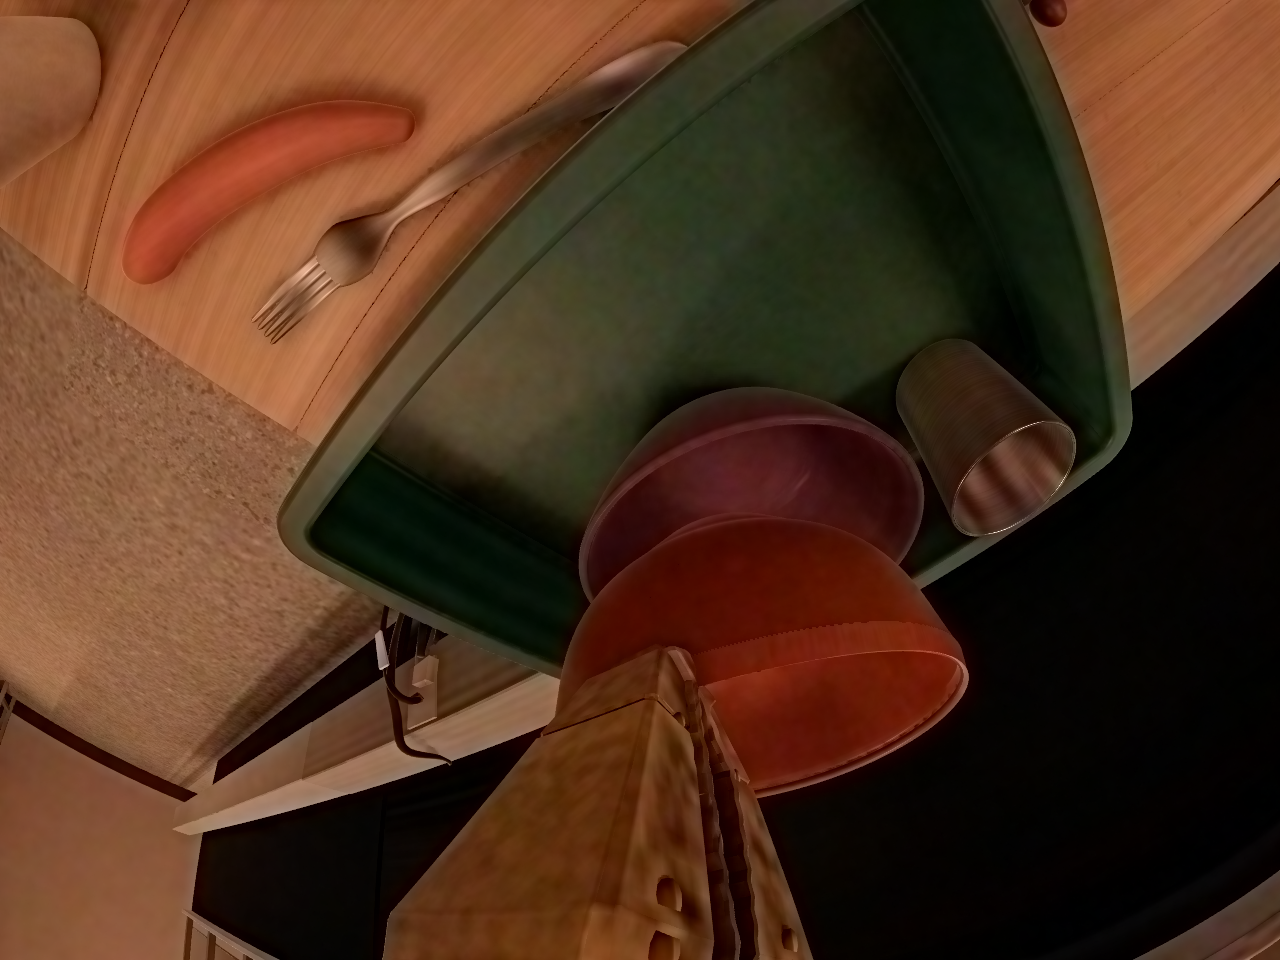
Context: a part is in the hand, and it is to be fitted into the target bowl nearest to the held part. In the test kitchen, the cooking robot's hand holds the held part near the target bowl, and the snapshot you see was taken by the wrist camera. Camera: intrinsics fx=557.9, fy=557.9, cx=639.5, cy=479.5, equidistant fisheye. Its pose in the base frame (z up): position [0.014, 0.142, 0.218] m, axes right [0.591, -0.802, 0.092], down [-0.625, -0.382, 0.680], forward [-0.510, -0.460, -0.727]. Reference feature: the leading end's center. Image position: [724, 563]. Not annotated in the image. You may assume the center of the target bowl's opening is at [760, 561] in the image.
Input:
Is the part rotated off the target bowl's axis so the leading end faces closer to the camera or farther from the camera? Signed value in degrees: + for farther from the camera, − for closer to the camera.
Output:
-0.8

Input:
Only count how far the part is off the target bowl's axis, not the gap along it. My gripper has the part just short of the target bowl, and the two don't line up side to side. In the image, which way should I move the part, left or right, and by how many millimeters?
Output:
Right, 14.7 mm

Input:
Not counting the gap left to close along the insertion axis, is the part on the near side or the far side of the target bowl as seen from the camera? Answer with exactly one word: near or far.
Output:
near

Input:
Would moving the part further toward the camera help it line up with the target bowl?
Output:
No

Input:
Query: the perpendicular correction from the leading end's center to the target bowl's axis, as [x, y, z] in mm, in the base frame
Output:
[3.1, -20.6, 0.0]

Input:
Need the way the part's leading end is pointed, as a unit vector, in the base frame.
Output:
[0.01, 0.01, -1.00]

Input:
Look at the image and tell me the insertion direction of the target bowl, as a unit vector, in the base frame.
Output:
[0.00, 0.00, -1.00]

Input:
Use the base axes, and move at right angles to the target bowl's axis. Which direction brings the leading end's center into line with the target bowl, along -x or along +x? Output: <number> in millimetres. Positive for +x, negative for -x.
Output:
3.1
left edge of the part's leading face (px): [648, 584]
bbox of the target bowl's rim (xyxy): [587, 424, 918, 648]
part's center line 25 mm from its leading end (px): [737, 614]
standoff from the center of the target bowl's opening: 6.7 mm
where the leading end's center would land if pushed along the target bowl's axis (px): [721, 551]
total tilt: 0.8°
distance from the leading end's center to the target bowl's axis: 20.8 mm
